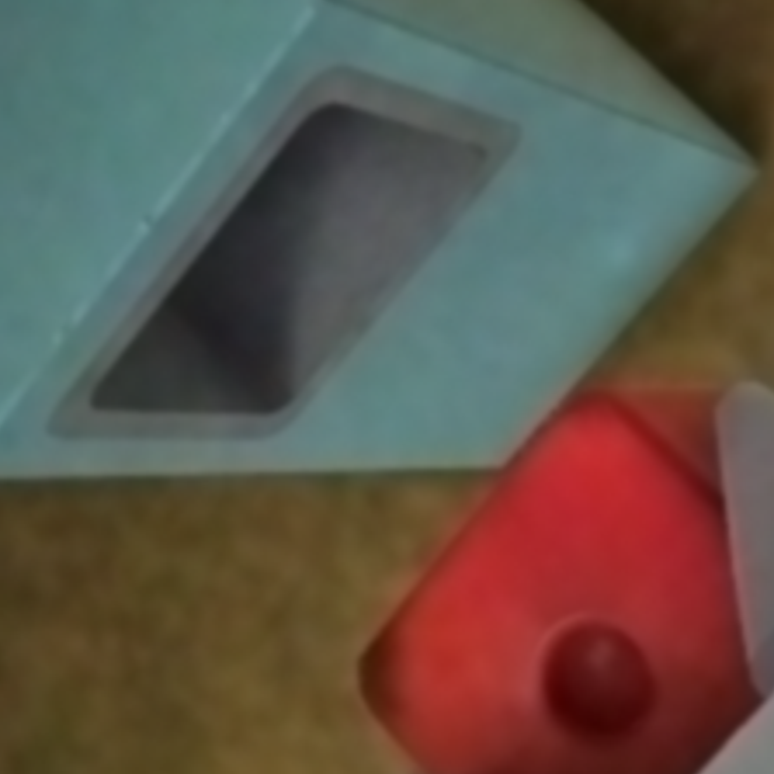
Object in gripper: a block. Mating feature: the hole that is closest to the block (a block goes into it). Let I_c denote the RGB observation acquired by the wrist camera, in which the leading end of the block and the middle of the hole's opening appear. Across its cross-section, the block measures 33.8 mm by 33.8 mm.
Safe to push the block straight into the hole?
Yes. It's lined up and straight, so guide it straight in.

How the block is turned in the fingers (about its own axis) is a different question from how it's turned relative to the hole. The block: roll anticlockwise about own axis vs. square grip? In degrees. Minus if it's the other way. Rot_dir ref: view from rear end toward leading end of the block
+5
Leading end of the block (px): (534, 518)
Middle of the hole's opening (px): (299, 273)
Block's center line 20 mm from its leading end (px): (699, 684)
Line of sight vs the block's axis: 75°
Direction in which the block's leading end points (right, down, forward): [-0.67, -0.67, 0.32]
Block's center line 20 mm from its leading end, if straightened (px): (696, 687)
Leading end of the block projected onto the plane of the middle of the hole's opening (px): (299, 272)
